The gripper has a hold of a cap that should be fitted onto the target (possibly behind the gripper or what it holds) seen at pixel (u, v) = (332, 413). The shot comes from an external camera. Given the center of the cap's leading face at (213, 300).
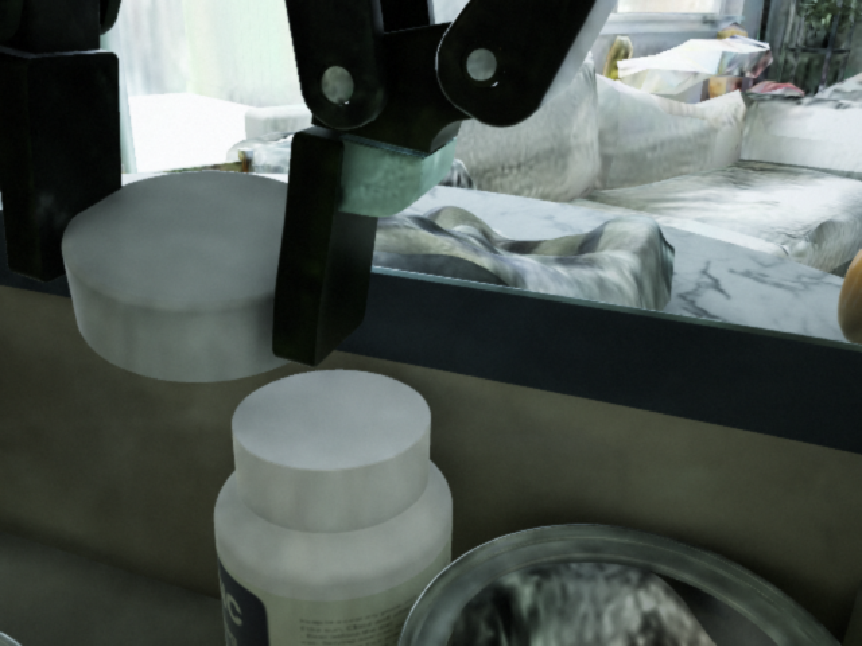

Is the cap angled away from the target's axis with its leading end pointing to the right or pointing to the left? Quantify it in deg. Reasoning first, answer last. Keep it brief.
Leading end at (213, 300)
10 mm back along its center line: (209, 255)
If it were straight, that would be at (208, 249)
The difference has a component of 1.6 px to the right
At about 5.74 px/mm, that's 1.6 / 5.74 = 0.3 mm
Its rear end leans asin(0.3 / 10) = 2° that way, so its leading end points to the left
Final answer: 2 degrees left
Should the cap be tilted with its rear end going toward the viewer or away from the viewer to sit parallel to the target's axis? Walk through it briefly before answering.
If it were straight, the cap would be seen about 69° from end-on
It's seen about 55° from end-on
Its rear end leans 69 - 55 = 14° toward the viewer, so its leading end points away from the viewer
Final answer: away
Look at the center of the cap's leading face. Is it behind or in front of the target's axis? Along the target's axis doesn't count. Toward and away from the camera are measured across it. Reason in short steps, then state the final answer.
Leading end at (213, 300), target at (332, 413)
Gap along the axis ≈ 27.5 mm
Pushed straight on, it lands at (225, 427)
Its miss has a component of 4.2 px toward the viewer
Scale that way ≈ 2.48 px/mm
Offset = 4.2 / 2.48 = 1.7 mm
Final answer: in front
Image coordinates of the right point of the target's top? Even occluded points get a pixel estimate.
(429, 405)
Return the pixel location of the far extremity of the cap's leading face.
(216, 235)
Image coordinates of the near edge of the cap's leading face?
(209, 384)
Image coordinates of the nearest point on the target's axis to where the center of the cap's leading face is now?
(328, 291)
